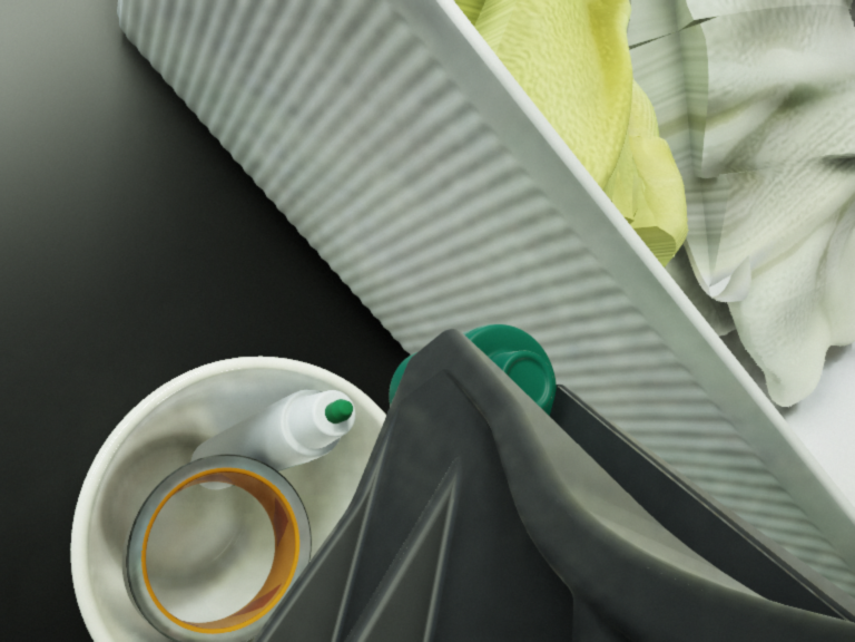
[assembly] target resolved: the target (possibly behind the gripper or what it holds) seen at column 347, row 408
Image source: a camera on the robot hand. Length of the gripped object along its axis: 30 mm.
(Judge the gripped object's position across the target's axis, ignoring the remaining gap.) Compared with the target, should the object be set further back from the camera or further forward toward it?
Further back
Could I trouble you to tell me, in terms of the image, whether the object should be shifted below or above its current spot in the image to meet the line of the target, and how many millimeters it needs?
Above, 0.7 mm
